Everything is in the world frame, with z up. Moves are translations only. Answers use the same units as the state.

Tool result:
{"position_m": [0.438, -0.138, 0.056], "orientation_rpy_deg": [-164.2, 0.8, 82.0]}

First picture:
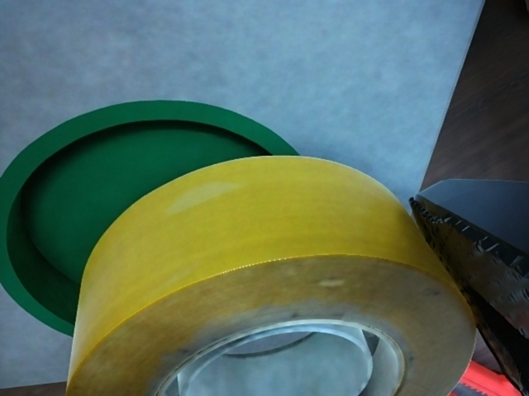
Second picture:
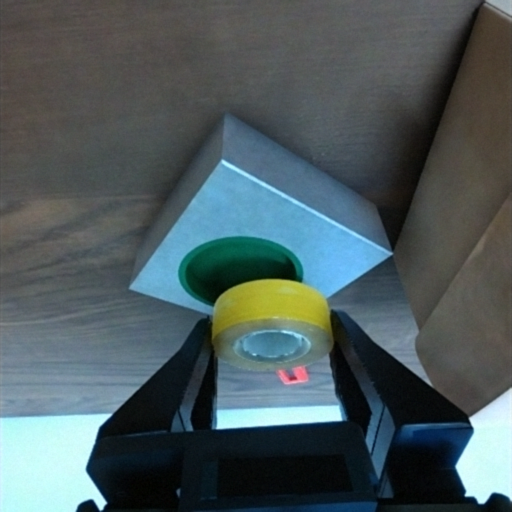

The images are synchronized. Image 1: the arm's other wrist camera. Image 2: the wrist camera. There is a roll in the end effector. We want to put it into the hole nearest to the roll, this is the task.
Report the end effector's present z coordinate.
0.056 m
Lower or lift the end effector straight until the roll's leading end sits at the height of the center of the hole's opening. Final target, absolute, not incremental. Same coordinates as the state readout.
[0.438, -0.138, 0.039]
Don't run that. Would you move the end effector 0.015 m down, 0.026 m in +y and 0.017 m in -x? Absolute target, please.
[0.421, -0.112, 0.041]
